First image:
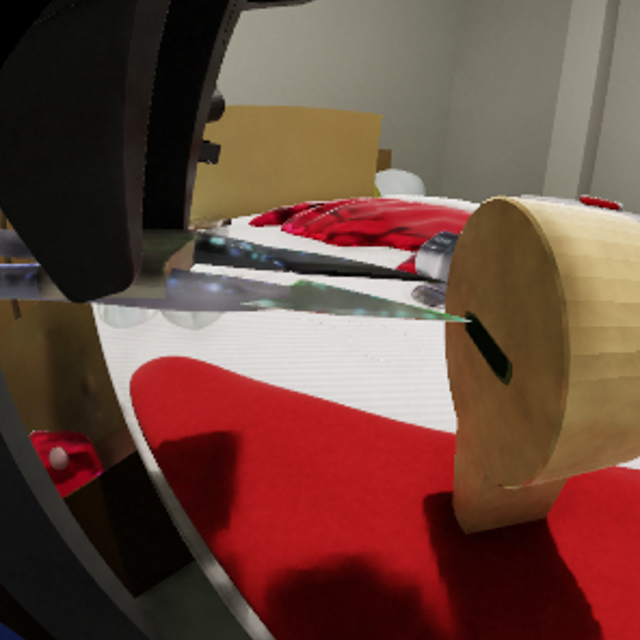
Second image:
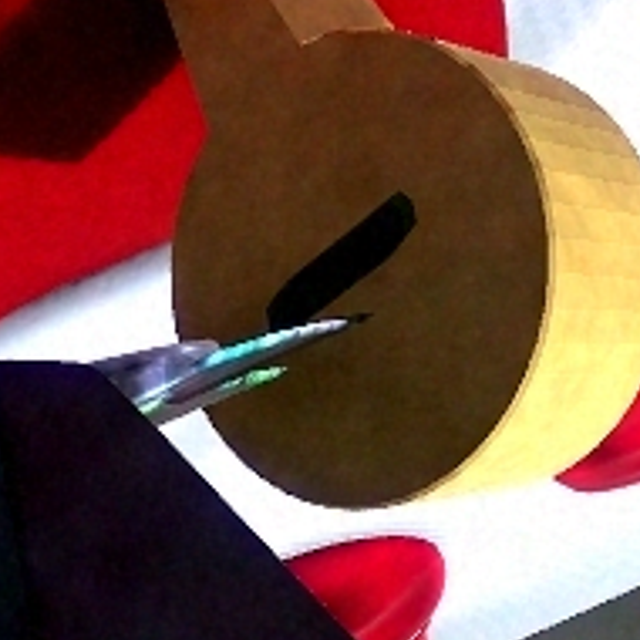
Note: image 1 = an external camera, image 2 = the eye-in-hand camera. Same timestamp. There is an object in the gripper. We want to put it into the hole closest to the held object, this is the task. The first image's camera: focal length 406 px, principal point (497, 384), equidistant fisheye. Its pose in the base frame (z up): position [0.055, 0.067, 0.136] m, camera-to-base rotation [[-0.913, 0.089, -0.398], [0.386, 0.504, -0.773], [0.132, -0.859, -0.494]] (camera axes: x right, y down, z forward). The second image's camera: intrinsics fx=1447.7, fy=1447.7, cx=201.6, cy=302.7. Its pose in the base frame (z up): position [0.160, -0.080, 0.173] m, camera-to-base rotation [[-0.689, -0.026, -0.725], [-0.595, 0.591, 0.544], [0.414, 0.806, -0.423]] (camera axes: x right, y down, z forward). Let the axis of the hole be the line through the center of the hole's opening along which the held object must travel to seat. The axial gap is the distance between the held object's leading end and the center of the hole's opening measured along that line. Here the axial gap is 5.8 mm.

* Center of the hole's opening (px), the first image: (485, 343)
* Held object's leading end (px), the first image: (464, 302)
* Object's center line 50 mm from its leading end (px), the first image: (170, 264)
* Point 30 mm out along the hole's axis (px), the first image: (327, 354)
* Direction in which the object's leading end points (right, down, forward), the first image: [0.84, 0.06, 0.53]
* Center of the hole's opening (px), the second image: (338, 268)
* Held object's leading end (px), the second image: (335, 338)
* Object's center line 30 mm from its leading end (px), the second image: (164, 397)
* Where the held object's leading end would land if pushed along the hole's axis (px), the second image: (366, 339)
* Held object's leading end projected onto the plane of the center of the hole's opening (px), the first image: (493, 301)
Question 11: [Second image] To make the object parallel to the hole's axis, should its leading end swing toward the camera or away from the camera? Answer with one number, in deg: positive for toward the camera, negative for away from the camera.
5
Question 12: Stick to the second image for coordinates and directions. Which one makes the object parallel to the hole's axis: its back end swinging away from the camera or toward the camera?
Away
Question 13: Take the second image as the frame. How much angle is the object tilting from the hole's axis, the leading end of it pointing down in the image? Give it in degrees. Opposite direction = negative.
-11
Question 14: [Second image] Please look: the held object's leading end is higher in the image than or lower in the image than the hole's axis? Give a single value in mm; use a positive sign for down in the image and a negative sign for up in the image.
8.1
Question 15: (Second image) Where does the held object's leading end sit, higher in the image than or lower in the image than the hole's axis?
Lower
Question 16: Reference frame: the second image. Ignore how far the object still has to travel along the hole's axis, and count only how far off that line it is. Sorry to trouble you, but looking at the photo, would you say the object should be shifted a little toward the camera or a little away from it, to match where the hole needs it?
away
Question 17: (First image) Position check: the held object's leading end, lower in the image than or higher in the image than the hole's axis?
Higher
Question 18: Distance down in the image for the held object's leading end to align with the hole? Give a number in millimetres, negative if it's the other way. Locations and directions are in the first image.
7.9
